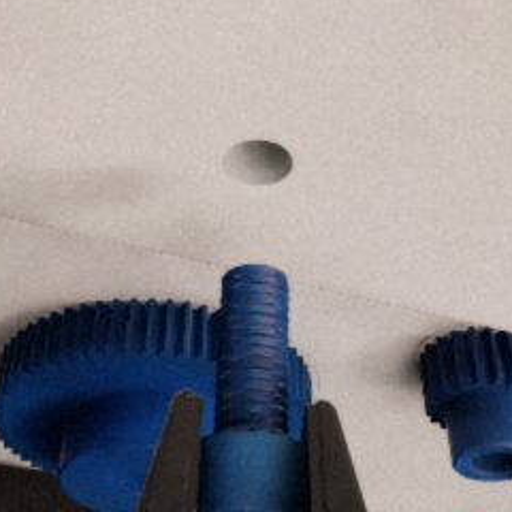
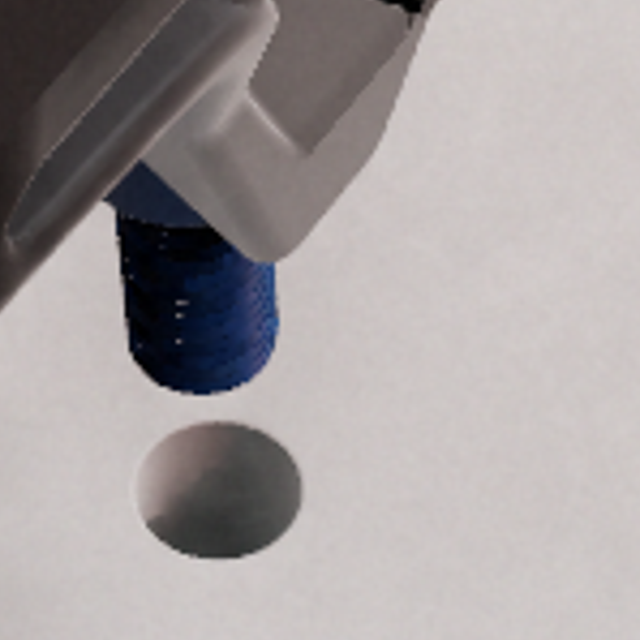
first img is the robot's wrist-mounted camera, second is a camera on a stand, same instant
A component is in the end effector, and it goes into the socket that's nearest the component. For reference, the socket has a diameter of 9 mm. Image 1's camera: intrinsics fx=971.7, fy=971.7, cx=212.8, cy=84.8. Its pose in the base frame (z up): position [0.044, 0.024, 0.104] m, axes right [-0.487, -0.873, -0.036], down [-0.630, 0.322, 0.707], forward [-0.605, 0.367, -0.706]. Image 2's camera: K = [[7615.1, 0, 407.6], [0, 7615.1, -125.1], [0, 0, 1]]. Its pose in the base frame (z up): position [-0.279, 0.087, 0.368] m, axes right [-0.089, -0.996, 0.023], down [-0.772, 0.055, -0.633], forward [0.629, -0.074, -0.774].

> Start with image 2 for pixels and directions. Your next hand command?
Tilt the component's back end 2.7° right and 3.5° away from the camera, pivoting on its leading end. Shift the component 1 mm right and 2 mm away from the camera. Then push it straight in.
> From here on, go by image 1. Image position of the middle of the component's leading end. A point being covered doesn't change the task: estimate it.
(255, 281)
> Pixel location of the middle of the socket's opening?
(256, 164)
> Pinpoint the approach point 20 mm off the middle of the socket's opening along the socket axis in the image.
(256, 298)
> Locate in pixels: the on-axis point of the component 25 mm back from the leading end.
(249, 500)
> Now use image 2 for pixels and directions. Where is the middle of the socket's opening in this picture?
(217, 489)
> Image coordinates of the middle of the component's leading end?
(203, 337)
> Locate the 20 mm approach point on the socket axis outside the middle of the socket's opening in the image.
(219, 273)
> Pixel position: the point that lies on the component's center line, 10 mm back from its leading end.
(194, 235)
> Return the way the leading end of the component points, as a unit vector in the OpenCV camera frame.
[0.02, 0.58, 0.81]
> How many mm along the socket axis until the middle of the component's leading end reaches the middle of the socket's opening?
16 mm
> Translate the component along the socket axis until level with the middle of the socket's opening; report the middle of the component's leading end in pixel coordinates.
(202, 514)
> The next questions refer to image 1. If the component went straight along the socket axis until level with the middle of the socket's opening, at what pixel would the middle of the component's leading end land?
(256, 173)
